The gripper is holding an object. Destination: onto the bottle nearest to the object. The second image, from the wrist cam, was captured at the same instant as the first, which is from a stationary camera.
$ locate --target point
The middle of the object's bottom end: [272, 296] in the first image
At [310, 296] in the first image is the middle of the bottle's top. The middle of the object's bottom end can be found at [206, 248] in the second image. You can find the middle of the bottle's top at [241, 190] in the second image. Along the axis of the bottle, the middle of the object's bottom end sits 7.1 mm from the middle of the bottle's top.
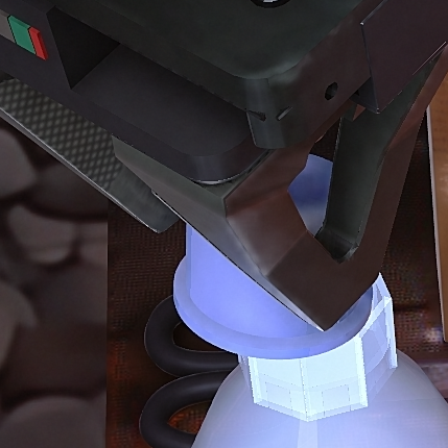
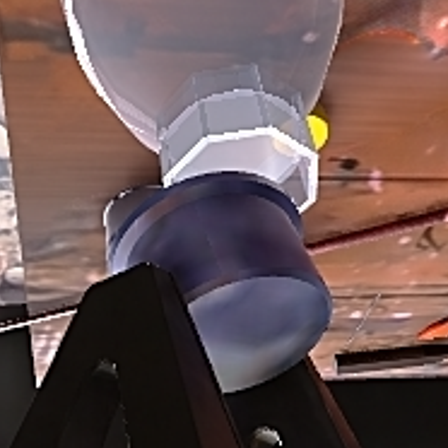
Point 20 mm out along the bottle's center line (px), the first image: [300, 207]
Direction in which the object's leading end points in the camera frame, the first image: [-0.07, 0.81, 0.59]
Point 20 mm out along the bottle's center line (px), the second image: [260, 283]
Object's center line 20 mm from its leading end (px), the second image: [241, 340]
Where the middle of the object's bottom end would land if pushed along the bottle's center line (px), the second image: [201, 217]
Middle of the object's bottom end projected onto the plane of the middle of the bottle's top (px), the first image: [276, 327]
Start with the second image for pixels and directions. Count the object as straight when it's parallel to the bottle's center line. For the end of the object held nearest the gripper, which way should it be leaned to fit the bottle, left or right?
left
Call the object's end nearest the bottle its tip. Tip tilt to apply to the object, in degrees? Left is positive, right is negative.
-9°
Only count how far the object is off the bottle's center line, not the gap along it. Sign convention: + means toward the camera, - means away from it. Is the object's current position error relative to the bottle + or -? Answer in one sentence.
The error is -.
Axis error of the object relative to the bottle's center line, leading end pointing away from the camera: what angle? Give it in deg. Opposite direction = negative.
2
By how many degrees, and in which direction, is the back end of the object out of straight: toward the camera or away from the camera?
2°, toward the camera
